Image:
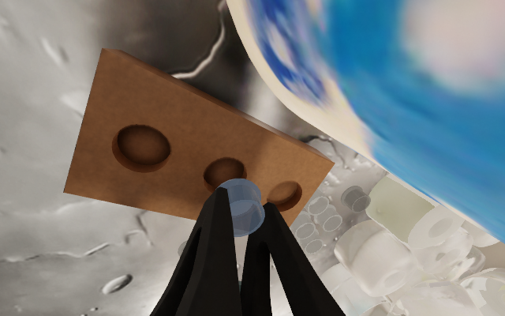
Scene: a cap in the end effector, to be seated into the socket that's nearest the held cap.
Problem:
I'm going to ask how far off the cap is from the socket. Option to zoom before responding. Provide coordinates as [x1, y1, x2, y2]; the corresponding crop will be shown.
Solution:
[160, 130, 280, 250]
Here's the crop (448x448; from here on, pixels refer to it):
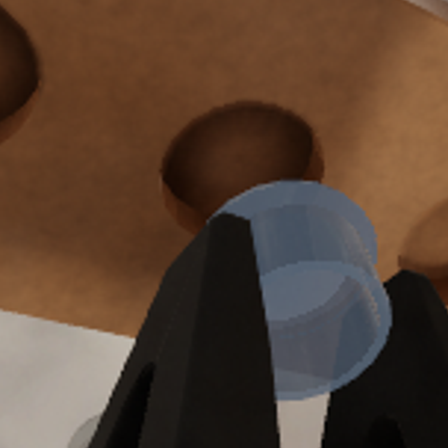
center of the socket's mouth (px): [244, 176]
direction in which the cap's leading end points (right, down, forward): [-0.25, -0.44, 0.87]
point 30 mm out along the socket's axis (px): [282, 310]
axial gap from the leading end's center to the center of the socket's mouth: 25 mm
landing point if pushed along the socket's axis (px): [251, 155]

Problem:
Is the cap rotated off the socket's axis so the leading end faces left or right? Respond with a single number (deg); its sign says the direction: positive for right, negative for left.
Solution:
1

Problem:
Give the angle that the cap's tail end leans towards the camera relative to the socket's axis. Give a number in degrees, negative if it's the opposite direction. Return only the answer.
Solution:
0

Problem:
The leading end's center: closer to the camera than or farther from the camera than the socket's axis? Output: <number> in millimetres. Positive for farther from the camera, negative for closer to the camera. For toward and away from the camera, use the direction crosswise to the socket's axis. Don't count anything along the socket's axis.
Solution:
-3

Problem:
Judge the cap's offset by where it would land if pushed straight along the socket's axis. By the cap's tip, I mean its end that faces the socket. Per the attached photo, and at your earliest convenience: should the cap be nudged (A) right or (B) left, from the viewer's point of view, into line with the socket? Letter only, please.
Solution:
B
